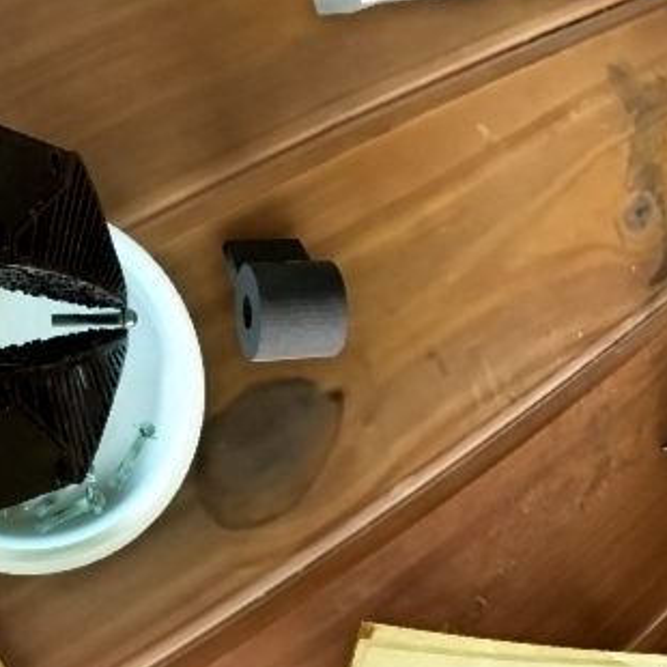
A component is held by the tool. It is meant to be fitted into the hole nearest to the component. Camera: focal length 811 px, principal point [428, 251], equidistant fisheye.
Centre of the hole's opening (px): [247, 312]
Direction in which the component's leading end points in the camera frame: [0.97, -0.03, 0.26]
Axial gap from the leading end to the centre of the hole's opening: 32 mm

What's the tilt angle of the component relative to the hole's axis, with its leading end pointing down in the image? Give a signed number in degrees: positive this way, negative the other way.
+1
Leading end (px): [137, 317]

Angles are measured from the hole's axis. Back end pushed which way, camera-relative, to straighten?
Toward the camera.

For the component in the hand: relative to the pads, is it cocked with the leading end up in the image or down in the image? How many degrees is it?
2° up

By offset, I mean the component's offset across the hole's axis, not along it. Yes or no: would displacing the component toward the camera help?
No

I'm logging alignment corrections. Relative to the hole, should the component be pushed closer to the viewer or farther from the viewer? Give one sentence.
It should be pushed farther from the viewer.
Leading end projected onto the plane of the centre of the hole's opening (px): [255, 312]
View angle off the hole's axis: 75°
